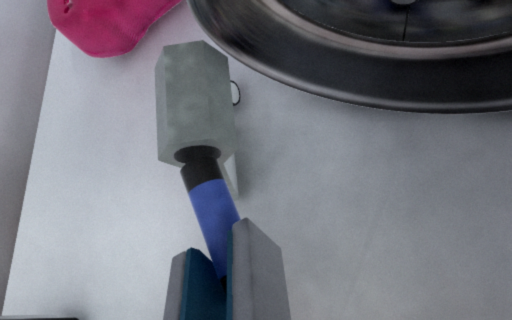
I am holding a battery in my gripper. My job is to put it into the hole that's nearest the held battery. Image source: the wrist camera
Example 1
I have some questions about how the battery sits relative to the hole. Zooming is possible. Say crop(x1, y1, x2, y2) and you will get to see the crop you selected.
crop(120, 90, 290, 260)
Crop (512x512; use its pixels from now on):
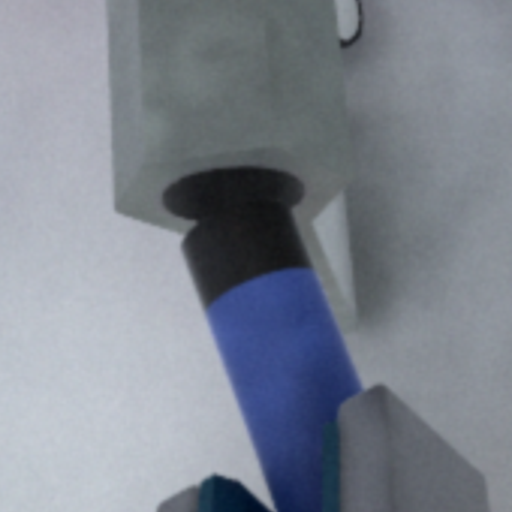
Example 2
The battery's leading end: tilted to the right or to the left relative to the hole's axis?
Left
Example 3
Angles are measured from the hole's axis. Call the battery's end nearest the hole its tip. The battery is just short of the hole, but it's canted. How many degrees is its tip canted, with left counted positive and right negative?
+16°
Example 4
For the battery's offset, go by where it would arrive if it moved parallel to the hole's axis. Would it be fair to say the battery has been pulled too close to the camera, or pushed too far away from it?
pulled
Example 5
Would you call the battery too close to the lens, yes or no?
Yes
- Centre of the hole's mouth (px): (234, 196)
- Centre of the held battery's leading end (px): (231, 217)
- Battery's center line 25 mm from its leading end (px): (304, 406)
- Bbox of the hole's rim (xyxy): [161, 166, 305, 223]
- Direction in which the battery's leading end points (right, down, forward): [-0.38, -0.86, 0.33]
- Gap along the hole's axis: 4 mm
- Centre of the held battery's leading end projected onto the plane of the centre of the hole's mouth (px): (229, 187)
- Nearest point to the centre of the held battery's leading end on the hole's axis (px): (236, 225)
